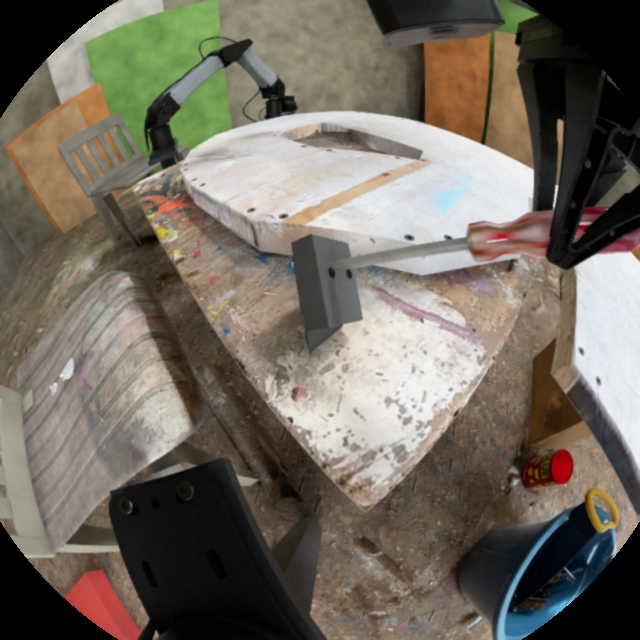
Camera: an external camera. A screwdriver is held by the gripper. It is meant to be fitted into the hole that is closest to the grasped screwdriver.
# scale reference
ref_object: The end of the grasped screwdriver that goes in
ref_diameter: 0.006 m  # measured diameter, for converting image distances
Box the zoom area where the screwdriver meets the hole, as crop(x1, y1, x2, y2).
crop(300, 200, 400, 300)
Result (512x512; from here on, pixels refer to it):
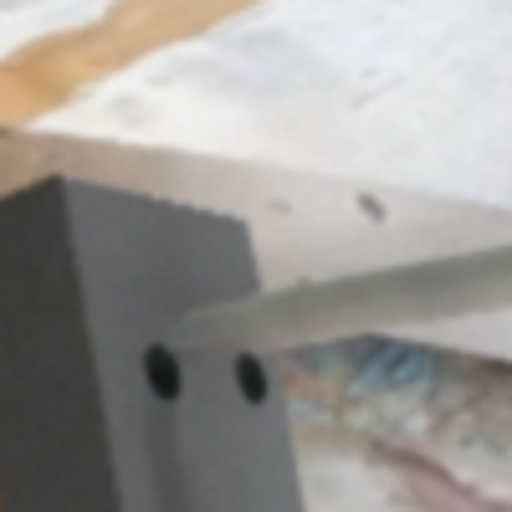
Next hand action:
Tilt the screwdriver's rear end 5.2° up in the image and 4.8° closer to the camera, pivoting on its leading end. Shift the screwdriver 3.0 mm down in the image and 1.8 mm farther from the camera. Then guide it straight in.
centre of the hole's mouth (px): [163, 372]
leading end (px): [165, 342]
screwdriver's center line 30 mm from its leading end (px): [431, 290]
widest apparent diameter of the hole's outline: 60 px
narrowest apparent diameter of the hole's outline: 32 px
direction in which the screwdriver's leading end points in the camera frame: [-0.84, 0.08, 0.53]
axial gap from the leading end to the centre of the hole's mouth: 2.6 mm
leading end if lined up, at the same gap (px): [182, 366]
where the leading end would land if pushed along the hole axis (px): [146, 349]
